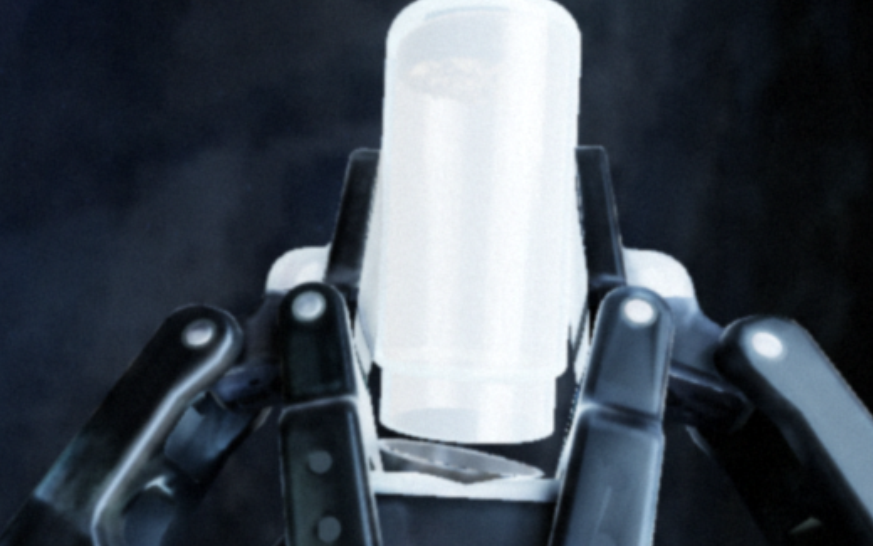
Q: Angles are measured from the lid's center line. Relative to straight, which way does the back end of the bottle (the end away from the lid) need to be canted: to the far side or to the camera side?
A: Far side
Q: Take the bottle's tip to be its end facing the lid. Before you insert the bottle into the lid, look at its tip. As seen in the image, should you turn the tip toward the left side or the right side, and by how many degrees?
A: The left side, 7 degrees
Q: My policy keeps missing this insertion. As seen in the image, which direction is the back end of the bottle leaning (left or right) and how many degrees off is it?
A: Left, 7 degrees
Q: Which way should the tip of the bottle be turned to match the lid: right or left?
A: Left
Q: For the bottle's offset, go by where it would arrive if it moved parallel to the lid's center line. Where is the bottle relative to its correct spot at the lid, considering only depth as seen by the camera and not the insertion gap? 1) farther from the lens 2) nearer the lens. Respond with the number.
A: 2
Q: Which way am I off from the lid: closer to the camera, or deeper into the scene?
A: Closer to the camera.
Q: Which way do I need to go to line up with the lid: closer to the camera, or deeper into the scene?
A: Deeper into the scene.
